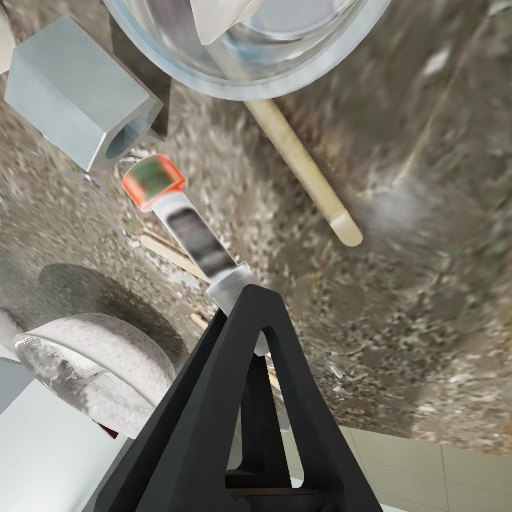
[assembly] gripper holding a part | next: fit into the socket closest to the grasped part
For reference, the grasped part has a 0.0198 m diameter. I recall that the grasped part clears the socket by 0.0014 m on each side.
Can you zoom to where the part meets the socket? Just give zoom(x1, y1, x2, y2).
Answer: zoom(0, 90, 310, 400)
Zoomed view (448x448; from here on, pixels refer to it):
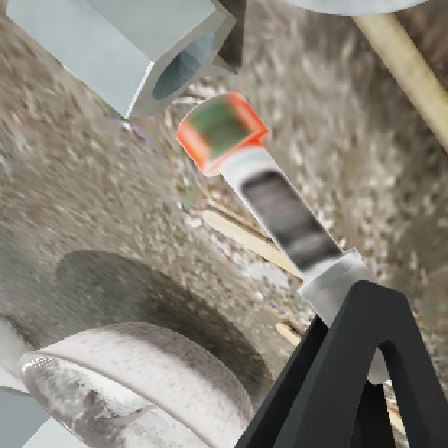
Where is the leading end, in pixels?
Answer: (207, 113)
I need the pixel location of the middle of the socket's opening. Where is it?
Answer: (184, 67)
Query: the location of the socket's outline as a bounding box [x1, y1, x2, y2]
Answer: [152, 32, 215, 100]
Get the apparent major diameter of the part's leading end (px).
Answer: 79 px
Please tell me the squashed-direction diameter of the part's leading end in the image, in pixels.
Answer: 27 px
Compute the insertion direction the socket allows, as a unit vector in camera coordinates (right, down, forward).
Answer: [-0.71, -0.66, -0.22]
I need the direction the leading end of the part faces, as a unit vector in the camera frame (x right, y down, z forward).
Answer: [-0.60, -0.80, -0.06]
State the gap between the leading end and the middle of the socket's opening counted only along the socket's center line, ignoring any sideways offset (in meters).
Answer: 0.0123 m
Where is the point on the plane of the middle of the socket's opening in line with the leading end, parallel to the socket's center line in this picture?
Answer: (168, 78)
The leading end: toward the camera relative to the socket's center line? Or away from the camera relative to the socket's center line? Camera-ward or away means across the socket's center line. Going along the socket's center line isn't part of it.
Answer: toward
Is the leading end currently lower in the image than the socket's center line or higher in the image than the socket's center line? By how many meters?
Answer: lower, 0.0048 m
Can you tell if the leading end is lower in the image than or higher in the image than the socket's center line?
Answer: lower
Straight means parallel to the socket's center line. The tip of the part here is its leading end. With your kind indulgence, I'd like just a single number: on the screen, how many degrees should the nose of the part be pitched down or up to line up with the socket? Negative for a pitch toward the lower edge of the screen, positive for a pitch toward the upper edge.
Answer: -10°
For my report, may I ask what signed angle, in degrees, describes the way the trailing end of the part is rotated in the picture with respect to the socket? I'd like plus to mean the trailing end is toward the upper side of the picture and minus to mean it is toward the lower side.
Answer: -10°
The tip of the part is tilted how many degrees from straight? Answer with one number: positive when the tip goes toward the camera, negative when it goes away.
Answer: -9°
